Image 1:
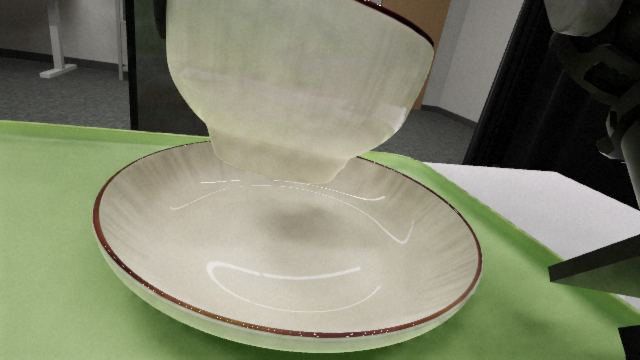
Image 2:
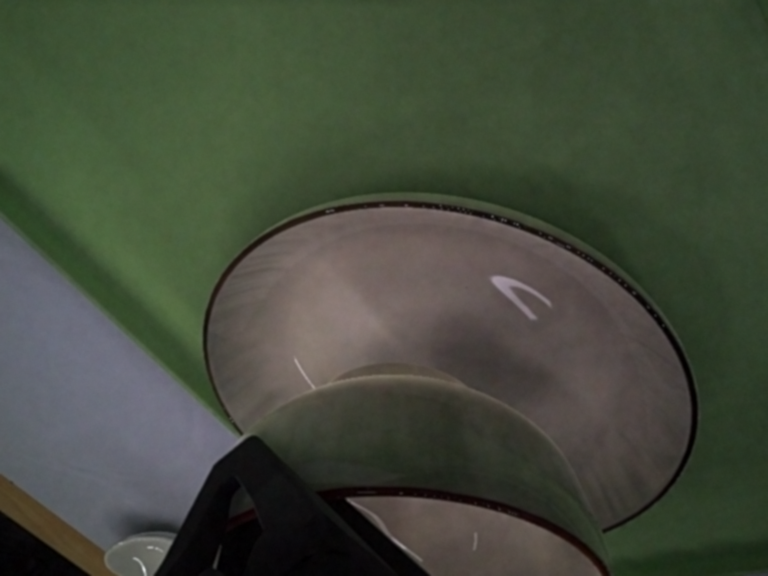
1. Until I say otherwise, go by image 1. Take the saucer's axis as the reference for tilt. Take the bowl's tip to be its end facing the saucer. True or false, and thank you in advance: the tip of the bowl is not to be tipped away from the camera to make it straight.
False
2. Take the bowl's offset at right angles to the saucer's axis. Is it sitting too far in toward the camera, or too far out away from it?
Too far in toward the camera
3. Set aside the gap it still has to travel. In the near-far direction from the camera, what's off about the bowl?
It's too near the camera.
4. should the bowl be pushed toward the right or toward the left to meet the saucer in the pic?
toward the right
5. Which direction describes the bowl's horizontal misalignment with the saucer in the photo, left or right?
Left
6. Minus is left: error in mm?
-15 mm
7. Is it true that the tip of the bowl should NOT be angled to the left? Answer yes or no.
yes
